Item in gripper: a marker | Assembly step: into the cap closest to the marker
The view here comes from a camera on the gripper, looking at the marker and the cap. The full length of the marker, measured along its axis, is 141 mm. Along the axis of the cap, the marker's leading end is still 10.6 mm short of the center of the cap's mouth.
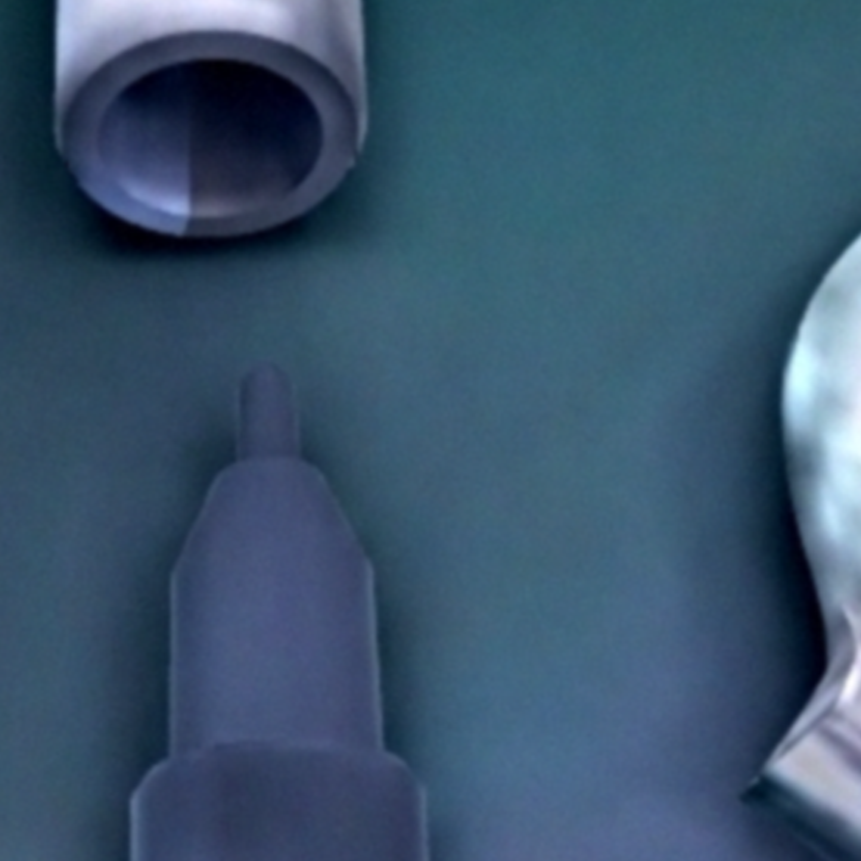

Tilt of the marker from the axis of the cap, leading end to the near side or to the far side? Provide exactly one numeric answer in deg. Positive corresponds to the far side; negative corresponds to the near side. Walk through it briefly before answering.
If it were straight, the marker would be seen about 59° from end-on
It's seen about 58° from end-on
Its tail end leans 59 - 58 = 1° to the near side, so its leading end points to the far side
Answer: 1
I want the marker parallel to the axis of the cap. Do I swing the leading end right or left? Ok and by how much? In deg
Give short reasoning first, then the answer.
Leading end at (265, 361)
20 mm back along its center line: (275, 747)
If it were straight, that would be at (272, 749)
The difference has a component of 3.1 px right
At about 21.33 px/mm, that's 3.1 / 21.33 = 0.1 mm
Its tail end leans asin(0.1 / 20) = 0° that way
Answer: 0°
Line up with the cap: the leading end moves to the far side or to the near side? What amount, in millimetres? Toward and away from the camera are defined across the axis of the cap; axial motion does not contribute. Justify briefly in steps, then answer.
Leading end at (265, 361), cap at (210, 143)
Gap along the axis ≈ 10.6 mm
Pushed straight in, it lands at (261, 170)
Its miss has a component of 28.3 px to the far side
Scale that way ≈ 13.69 px/mm
Offset = 28.3 / 13.69 = 2.1 mm
Answer: near side, 2.1 mm
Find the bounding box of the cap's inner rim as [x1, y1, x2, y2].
[96, 58, 323, 216]
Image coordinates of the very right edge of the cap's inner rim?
(324, 139)
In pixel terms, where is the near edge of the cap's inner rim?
(206, 58)
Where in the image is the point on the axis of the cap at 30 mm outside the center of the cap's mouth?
(217, 723)
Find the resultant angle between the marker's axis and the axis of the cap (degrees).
1°
